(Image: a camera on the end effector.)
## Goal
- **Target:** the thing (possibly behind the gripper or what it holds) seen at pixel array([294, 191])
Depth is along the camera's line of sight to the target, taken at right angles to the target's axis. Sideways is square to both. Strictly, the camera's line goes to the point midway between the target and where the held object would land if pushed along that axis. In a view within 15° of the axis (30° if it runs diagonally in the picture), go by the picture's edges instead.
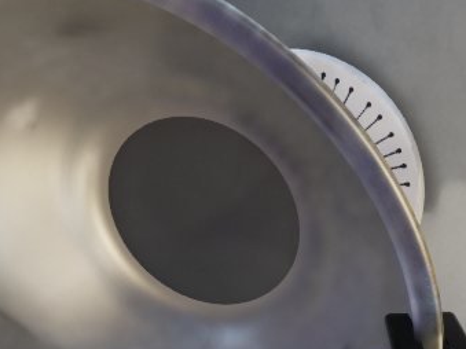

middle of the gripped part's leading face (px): (203, 218)
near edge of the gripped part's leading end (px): (288, 154)
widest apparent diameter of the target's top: 265 px
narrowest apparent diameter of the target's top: 226 px
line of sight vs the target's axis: 30.3°
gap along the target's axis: 22.4 mm
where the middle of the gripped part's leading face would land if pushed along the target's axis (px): (230, 200)
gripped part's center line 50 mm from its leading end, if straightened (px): (123, 271)
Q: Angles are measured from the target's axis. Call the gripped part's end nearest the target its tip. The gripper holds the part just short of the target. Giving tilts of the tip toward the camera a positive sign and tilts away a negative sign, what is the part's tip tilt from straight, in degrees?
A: -4.0°
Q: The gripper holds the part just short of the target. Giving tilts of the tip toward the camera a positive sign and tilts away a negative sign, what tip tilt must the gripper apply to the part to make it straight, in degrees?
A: +4.0°
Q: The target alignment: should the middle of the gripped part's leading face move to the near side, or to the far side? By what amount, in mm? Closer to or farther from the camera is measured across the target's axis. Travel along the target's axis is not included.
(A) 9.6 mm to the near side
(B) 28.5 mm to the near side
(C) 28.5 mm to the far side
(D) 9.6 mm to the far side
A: B
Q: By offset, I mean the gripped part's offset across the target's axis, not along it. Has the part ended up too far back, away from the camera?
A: Yes
